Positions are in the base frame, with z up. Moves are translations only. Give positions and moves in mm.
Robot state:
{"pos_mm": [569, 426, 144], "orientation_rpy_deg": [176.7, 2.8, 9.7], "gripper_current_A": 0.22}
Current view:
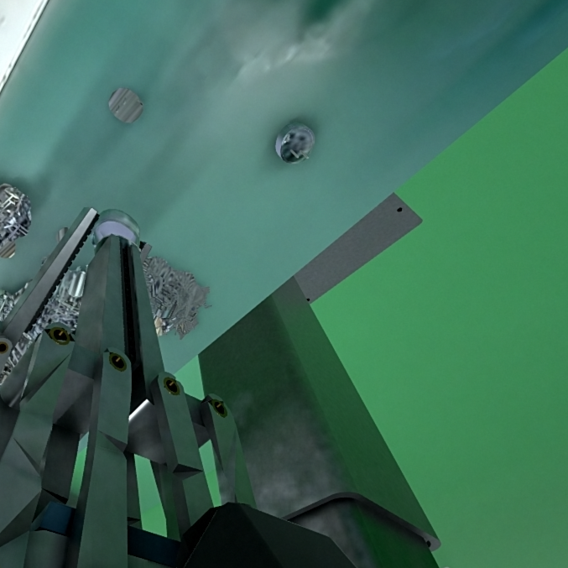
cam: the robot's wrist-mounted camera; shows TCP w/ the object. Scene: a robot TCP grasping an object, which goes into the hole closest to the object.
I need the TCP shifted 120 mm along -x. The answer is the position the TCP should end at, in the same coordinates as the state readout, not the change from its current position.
[449, 426, 144]
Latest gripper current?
0.22 A
